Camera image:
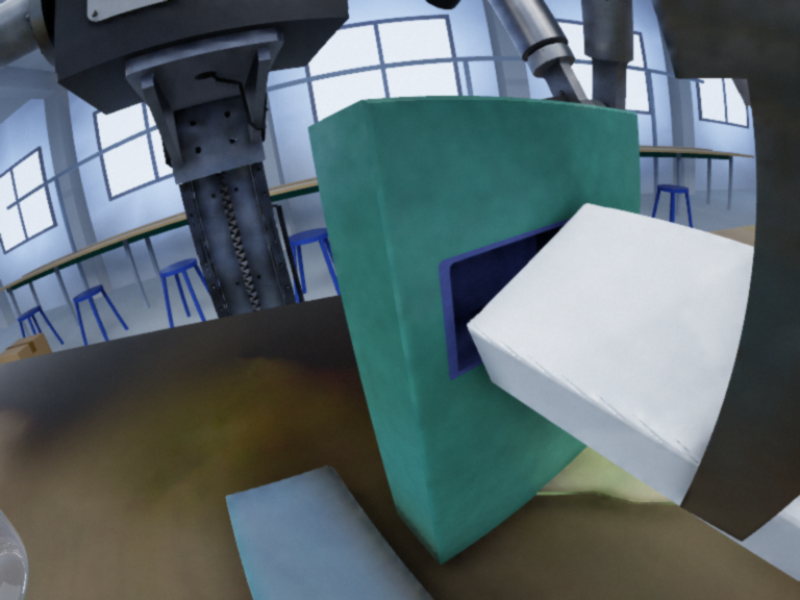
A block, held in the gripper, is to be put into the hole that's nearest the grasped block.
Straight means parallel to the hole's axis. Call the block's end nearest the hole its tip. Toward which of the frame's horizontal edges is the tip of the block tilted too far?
Toward the top edge

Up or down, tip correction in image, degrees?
Down 2°

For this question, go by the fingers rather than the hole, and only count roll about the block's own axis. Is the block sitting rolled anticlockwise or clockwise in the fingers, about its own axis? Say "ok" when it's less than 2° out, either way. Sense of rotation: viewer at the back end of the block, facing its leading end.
ok

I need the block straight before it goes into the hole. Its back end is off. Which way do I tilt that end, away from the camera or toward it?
Toward the camera.

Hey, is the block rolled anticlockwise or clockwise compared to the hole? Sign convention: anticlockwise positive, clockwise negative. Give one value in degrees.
22

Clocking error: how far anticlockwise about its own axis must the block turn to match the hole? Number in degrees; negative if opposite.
-22

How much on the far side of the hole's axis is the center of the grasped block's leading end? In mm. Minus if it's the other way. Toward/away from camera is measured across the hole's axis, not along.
-1

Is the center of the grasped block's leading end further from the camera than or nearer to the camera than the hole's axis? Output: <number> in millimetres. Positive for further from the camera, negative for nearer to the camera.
-1
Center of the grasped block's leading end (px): [541, 285]
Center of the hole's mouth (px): [535, 284]
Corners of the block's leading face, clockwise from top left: [583, 199], [592, 260], [489, 380], [463, 323]
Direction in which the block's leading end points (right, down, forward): [-0.55, -0.32, 0.78]
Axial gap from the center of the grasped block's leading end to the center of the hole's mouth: 2 mm
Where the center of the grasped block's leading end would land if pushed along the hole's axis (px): [534, 283]
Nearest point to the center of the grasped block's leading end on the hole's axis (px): [543, 286]
